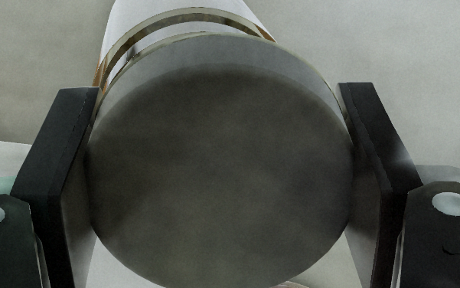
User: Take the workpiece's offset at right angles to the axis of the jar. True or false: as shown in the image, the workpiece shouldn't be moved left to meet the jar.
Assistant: False
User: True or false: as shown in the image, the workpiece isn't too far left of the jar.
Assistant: True
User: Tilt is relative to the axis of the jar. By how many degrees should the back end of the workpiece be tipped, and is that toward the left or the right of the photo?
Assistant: 7°, toward the right.
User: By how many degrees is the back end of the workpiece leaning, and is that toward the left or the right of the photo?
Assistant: 7°, toward the left.
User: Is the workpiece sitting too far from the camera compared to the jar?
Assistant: Yes
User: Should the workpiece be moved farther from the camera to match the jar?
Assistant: No
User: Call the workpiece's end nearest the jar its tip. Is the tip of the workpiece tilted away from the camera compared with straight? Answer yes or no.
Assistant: no
